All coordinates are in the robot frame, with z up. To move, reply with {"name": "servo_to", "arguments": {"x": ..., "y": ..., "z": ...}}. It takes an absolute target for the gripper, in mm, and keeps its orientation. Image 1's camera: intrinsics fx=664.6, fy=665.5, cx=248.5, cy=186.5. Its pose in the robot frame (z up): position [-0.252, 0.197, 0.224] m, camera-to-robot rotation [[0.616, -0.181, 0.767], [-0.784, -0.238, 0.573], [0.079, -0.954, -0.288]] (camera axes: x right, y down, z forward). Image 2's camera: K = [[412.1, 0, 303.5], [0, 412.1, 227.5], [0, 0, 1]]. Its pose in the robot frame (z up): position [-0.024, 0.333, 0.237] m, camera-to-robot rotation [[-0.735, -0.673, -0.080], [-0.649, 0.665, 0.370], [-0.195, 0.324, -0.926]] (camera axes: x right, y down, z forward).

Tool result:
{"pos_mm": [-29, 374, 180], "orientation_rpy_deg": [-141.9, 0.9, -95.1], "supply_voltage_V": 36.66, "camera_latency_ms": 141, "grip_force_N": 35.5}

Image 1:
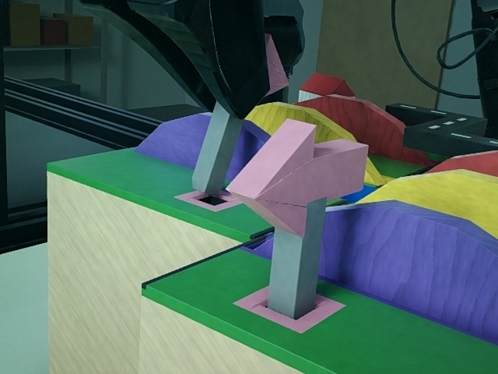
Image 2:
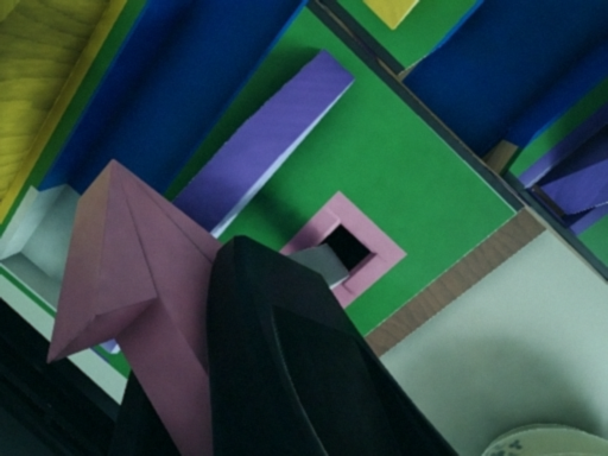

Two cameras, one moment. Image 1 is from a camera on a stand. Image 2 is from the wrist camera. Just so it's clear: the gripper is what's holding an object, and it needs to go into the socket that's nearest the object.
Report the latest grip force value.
35.5 N

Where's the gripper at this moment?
[-29, 374, 180]

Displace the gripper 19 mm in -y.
{"name": "servo_to", "arguments": {"x": -29, "y": 355, "z": 180}}
